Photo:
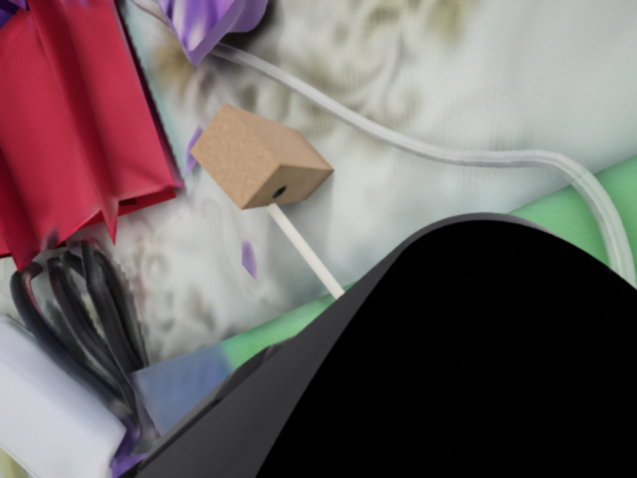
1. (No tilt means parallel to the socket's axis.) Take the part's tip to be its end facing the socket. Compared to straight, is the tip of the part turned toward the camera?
No
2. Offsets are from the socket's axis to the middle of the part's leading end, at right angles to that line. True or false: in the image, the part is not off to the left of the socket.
False
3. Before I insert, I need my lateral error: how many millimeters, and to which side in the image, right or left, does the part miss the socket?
5.8 mm, left
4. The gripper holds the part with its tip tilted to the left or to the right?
The tip is tilted to the right.
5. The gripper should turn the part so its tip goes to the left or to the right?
So the tip goes to the left.
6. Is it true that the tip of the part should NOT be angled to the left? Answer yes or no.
no
